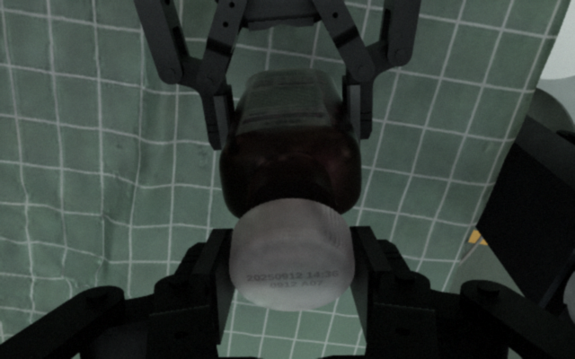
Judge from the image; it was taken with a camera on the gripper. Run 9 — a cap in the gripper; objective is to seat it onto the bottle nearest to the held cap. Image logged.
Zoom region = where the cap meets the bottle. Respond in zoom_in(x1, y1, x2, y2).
zoom_in(150, 90, 370, 310)
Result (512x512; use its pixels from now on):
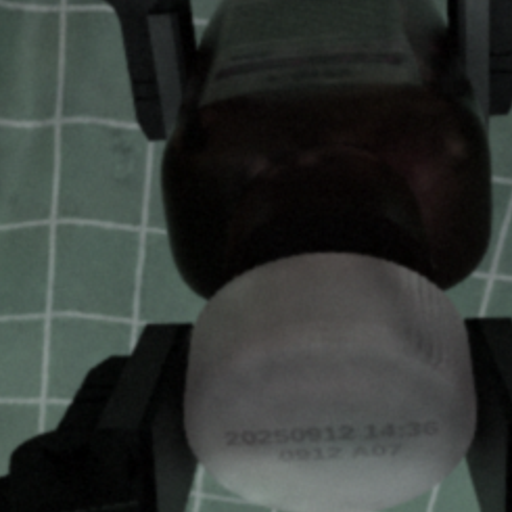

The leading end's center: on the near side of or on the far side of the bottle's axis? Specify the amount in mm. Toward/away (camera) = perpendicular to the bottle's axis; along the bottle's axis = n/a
Far side, 2.9 mm

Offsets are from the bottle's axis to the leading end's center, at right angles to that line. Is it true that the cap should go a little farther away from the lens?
No

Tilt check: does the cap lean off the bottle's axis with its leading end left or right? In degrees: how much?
0°

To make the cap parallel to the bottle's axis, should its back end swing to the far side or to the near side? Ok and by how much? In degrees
Near side, 14°

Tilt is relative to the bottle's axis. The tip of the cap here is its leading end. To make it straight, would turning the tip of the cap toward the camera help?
No

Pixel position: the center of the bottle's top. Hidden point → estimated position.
(328, 303)

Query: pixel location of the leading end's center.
(329, 352)

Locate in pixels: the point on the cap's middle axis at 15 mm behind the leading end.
(330, 433)

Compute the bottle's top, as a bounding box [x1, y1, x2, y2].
[219, 204, 438, 392]

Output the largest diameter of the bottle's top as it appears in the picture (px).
220 px

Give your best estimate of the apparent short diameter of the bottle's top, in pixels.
187 px

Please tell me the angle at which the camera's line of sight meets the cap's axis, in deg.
48°

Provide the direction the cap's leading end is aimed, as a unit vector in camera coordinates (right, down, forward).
[-0.01, -0.65, 0.76]

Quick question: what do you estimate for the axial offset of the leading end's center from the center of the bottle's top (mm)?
9.3 mm

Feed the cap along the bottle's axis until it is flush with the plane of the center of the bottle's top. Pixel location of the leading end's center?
(328, 318)
